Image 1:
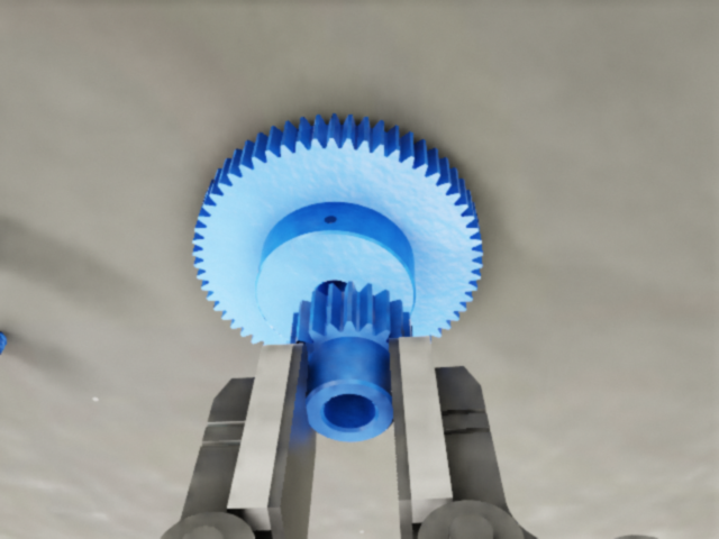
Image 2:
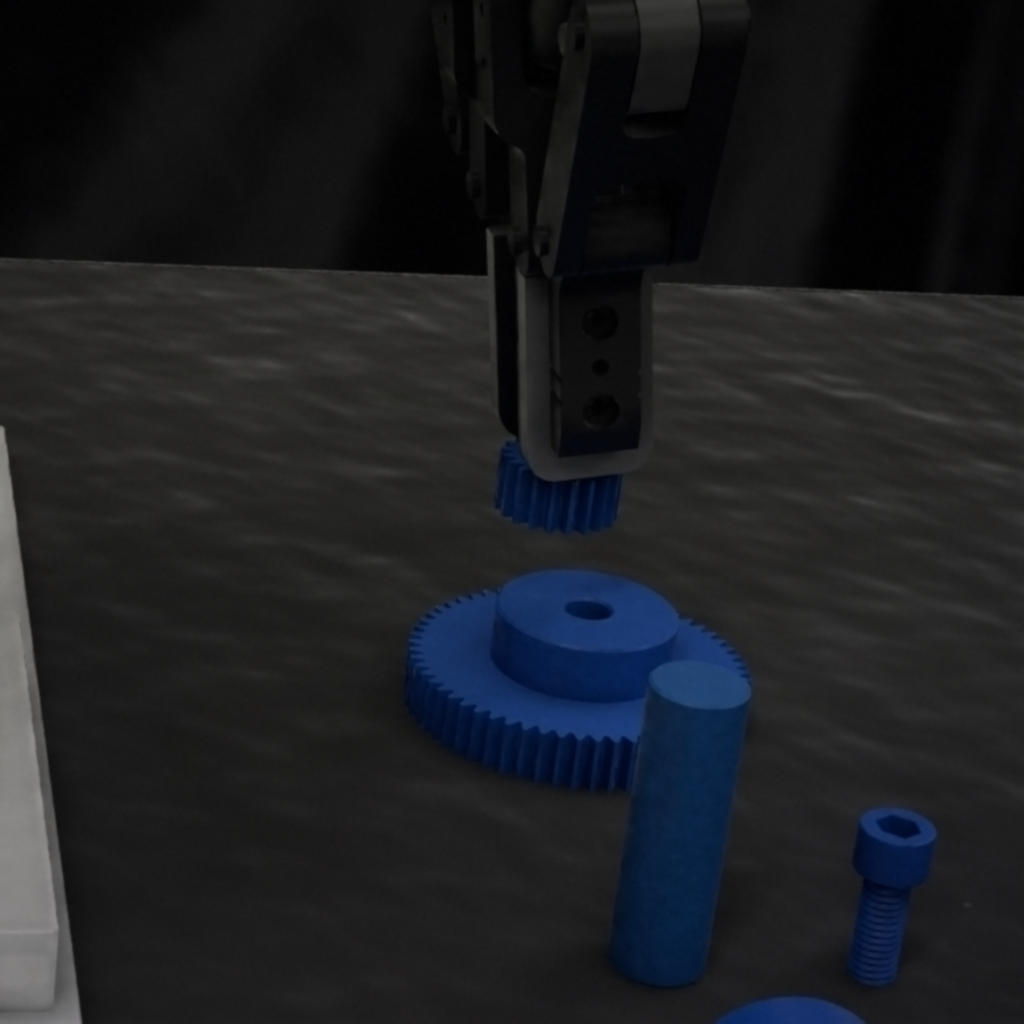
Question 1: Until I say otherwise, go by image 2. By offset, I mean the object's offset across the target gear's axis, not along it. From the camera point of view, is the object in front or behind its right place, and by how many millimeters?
Behind, 2 mm
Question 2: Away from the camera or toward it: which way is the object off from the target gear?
away
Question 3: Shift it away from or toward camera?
Toward
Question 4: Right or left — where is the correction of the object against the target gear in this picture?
Right
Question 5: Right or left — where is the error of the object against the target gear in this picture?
Left
